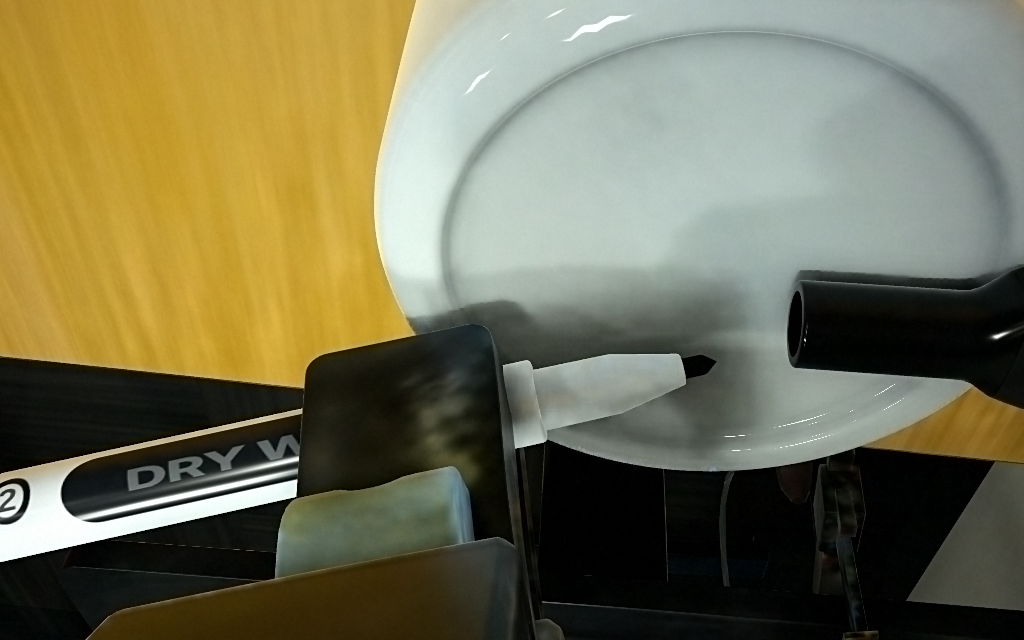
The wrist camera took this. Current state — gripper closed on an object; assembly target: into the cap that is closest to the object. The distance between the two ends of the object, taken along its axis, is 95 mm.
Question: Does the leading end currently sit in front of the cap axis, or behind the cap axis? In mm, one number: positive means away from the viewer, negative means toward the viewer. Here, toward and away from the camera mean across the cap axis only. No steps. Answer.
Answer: 2.8
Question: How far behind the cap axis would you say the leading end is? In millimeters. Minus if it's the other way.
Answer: 2.8
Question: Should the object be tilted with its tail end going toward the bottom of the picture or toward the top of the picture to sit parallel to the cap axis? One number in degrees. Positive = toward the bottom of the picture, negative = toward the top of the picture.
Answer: -16
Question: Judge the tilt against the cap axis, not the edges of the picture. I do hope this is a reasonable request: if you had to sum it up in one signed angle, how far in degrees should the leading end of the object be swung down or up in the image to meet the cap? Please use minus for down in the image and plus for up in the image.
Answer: -16°
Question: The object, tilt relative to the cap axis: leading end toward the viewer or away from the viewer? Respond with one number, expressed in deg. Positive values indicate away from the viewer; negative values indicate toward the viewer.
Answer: 1
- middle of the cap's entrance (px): (795, 323)
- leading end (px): (716, 361)
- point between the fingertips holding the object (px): (424, 395)
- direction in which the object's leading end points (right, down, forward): [0.97, -0.22, -0.06]
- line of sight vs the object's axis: 82°
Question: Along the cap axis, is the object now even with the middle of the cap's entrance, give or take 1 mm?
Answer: no
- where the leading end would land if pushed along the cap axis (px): (787, 366)
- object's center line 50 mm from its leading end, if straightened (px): (294, 332)
